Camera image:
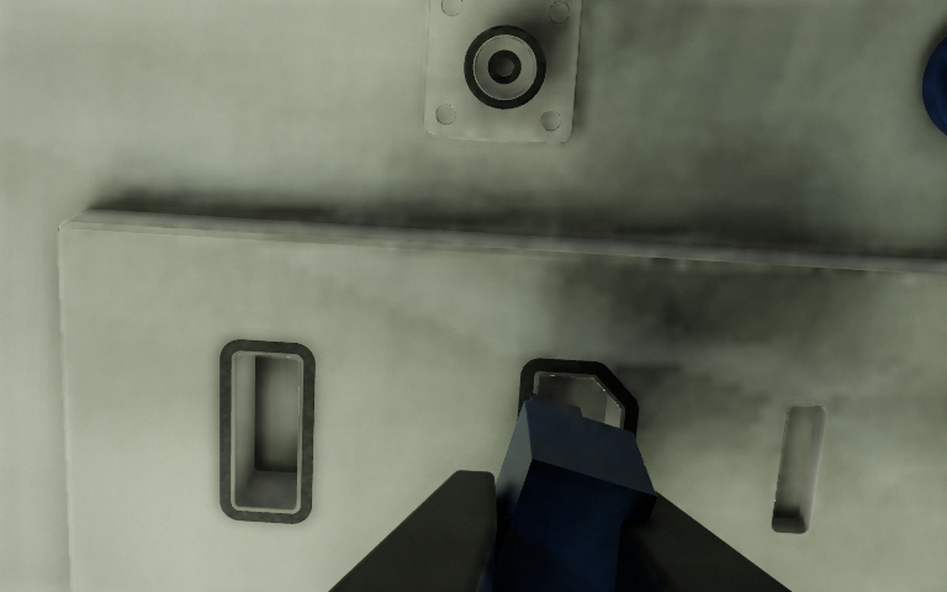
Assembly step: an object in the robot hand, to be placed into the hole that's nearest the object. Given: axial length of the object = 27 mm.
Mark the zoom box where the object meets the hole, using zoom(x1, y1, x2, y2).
zoom(360, 192, 760, 592)
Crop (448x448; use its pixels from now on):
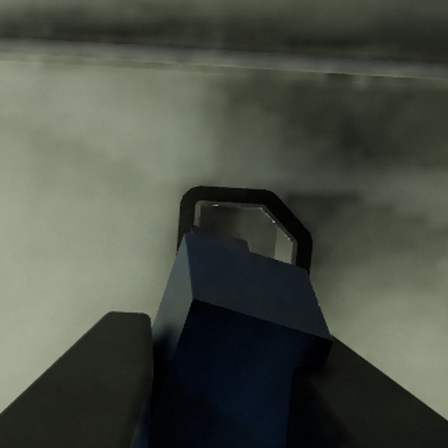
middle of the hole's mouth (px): (239, 290)
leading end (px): (203, 307)
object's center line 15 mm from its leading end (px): (213, 370)
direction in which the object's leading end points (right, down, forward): [0.00, -0.23, 0.97]
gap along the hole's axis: 2.4 mm
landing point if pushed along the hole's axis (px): (202, 298)
